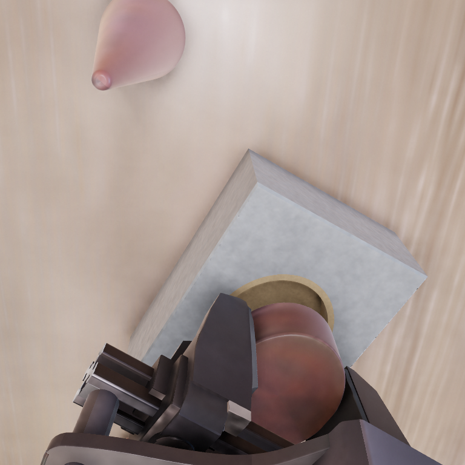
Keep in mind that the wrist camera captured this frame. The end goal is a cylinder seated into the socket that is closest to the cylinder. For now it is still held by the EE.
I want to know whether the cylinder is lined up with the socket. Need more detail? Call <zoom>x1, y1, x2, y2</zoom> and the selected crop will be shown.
<zoom>140, 190, 380, 430</zoom>
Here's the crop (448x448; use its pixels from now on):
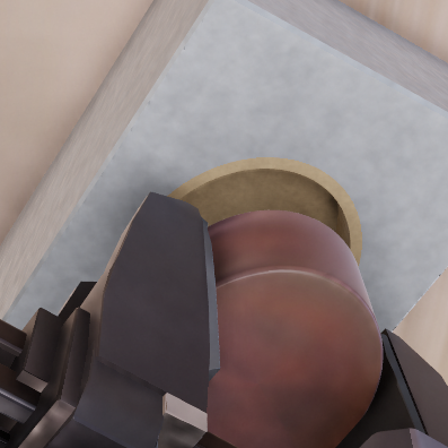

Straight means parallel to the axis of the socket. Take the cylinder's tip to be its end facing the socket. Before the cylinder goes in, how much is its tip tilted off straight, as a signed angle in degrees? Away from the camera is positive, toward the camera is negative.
+5°

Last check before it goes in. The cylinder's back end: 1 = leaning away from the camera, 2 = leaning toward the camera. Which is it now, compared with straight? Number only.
2

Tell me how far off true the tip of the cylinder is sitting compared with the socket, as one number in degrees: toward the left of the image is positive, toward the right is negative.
-2°

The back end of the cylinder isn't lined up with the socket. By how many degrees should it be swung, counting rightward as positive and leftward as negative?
+2°

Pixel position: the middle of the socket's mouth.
[240, 270]

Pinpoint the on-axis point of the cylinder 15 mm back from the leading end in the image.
[256, 373]

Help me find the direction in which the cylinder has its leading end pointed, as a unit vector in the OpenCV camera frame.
[-0.01, -0.36, 0.93]

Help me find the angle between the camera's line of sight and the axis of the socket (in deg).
37 degrees

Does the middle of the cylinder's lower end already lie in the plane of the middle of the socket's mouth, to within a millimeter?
no

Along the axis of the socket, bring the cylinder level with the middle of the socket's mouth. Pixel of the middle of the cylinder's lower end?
[240, 271]

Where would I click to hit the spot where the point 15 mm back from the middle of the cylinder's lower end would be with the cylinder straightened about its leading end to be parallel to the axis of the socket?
[261, 380]
